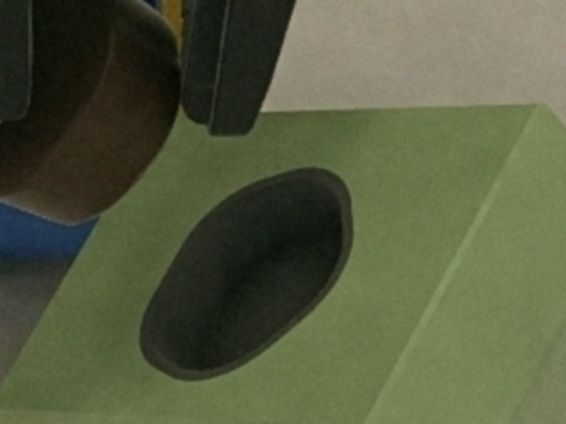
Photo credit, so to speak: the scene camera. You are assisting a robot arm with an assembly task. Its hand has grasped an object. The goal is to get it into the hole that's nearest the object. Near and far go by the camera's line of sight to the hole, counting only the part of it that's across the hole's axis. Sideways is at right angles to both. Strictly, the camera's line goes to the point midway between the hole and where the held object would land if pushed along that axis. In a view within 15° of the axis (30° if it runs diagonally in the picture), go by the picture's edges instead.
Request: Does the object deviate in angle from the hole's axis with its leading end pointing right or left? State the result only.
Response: right
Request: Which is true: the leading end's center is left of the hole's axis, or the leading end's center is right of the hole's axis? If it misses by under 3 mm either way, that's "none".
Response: none
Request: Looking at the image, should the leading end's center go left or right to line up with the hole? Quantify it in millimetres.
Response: left, 1.4 mm
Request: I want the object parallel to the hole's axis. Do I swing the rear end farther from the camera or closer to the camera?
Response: farther
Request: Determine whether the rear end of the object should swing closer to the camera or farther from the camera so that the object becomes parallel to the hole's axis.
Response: farther
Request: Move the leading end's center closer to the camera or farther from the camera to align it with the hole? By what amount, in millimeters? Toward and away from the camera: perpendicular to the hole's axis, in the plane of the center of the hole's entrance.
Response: farther, 4.0 mm
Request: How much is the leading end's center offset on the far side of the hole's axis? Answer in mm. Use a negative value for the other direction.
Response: -4.0
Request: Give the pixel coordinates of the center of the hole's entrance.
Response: (247, 272)
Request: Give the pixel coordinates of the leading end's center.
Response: (135, 134)
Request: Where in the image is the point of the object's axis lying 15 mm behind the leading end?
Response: (35, 80)
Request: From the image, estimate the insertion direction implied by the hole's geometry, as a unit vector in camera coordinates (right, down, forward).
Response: [0.59, 0.62, 0.52]
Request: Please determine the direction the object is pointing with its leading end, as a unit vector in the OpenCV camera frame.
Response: [0.75, 0.40, 0.53]
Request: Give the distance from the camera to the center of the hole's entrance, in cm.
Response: 48.4 cm
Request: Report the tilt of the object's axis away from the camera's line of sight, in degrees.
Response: 58°
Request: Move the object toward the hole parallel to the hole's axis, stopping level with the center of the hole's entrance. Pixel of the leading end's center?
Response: (269, 278)
